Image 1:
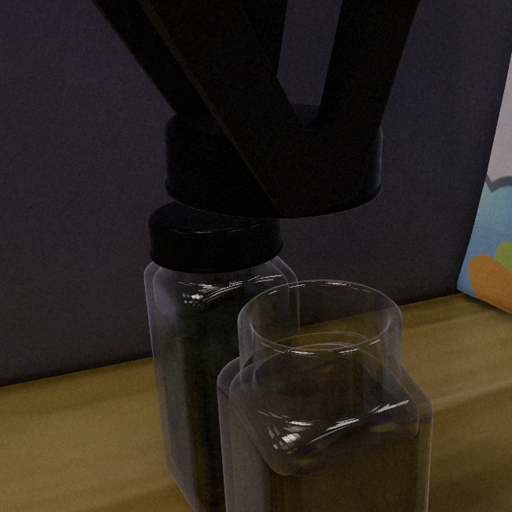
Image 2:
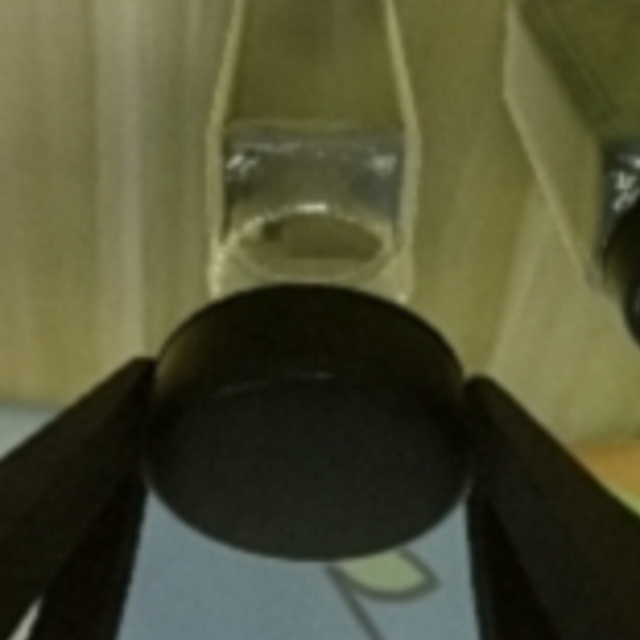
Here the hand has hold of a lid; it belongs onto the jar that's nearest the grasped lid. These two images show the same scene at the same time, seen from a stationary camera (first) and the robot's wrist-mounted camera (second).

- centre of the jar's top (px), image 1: (320, 311)
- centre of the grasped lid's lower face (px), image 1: (276, 184)
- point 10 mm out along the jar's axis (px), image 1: (320, 271)
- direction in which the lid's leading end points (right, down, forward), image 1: [-0.04, 0.94, 0.34]
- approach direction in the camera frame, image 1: [-0.01, 0.94, 0.33]
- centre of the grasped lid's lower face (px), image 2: (308, 391)
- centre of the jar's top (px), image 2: (310, 284)
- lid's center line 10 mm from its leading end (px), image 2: (306, 456)
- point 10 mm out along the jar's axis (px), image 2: (310, 325)
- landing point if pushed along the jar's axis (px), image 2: (310, 242)
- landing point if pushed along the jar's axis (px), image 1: (280, 321)
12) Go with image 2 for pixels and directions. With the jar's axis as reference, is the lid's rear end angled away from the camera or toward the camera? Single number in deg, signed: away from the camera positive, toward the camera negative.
+1
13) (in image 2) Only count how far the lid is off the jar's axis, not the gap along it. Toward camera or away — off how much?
10 mm toward the camera.
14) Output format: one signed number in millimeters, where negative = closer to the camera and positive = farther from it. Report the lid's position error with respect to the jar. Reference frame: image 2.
-10
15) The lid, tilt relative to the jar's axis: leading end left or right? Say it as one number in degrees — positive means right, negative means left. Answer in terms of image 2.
+1
